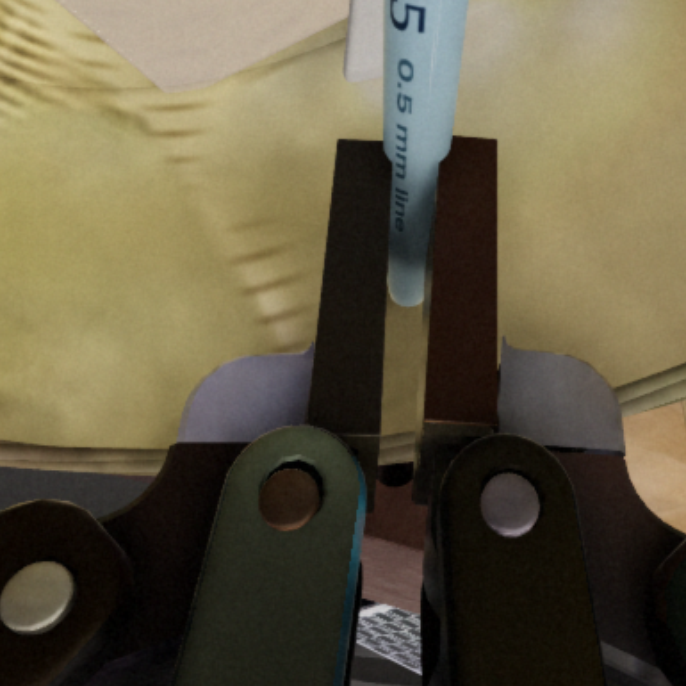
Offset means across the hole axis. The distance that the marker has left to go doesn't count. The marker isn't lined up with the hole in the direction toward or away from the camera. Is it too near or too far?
Too near

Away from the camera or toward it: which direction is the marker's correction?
Away from the camera.

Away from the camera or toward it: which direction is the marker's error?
Toward the camera.

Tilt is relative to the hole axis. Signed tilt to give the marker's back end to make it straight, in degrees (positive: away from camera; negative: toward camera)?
-2.0°
